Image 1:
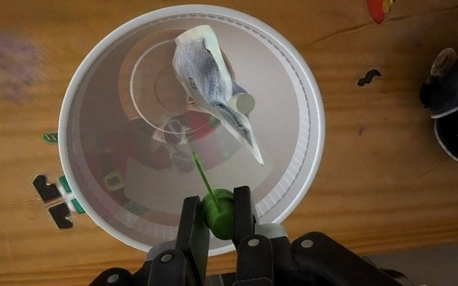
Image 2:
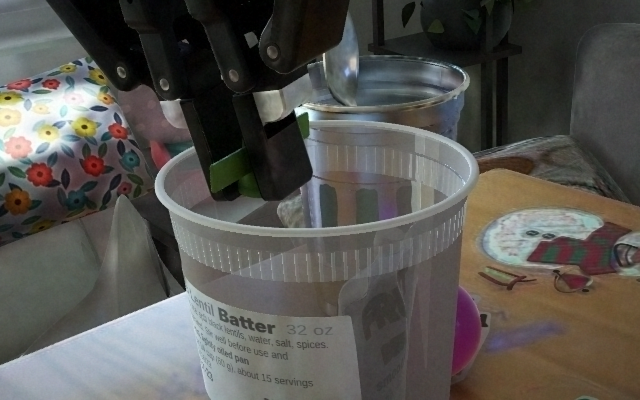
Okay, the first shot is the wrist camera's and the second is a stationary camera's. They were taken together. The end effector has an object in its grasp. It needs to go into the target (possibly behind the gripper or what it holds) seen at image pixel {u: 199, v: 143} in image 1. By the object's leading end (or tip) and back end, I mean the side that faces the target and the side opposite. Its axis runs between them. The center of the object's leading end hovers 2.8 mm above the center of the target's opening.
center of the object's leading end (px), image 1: (219,206)
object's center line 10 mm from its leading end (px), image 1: (223,216)
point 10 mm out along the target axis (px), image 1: (201,150)
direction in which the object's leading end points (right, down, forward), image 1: [-0.16, -0.27, 0.95]
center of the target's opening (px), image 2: (316,169)
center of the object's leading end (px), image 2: (265,189)
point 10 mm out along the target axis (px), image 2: (314,143)
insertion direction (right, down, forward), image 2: [0.05, 0.93, 0.36]
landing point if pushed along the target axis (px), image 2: (265,197)
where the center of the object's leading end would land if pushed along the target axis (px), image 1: (218,204)

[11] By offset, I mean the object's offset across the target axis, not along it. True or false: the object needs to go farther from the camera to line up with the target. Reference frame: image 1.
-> False
